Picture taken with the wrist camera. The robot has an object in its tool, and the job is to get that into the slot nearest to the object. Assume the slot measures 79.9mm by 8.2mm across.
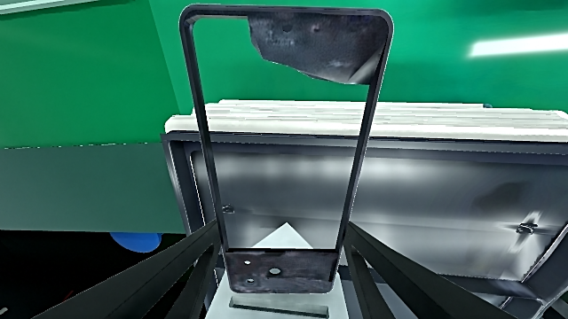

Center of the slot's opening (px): (278, 306)
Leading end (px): (281, 289)
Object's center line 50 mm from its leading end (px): (282, 245)
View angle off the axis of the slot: 27°
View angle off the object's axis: 27°
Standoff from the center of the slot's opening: 16.8 mm
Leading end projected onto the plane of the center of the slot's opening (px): (281, 303)
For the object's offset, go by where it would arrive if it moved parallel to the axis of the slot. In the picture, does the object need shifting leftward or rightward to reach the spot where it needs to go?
It needs shifting leftward.
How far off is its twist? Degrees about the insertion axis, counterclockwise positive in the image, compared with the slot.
+5
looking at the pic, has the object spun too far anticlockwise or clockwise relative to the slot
anticlockwise
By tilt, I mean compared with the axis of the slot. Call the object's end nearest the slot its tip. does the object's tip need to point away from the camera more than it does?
no
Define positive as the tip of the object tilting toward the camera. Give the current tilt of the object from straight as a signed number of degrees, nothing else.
-3
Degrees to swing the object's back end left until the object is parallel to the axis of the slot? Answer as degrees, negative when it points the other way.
1
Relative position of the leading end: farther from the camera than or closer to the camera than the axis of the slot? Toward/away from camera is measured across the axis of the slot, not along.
Farther
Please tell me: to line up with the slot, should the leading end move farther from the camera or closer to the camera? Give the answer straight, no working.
Closer
